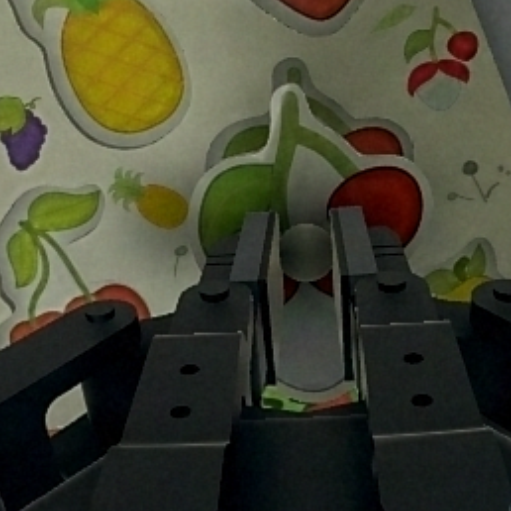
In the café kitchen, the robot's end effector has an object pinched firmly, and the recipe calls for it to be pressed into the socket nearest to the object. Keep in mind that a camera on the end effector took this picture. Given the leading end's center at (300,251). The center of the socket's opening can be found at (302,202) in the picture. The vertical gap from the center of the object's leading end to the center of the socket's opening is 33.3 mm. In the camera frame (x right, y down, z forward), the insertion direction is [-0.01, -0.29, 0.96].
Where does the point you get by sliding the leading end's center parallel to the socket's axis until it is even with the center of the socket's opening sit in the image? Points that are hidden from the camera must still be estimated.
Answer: (301,205)

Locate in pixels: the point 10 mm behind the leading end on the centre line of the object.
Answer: (300,264)

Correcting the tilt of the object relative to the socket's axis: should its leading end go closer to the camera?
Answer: Yes

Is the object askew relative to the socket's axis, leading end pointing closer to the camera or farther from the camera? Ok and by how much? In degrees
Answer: Farther, 6°

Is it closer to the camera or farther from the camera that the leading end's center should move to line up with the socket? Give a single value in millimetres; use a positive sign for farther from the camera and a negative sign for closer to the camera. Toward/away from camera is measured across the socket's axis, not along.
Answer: -0.7

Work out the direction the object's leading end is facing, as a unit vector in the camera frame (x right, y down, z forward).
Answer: [0.00, -0.19, 0.98]
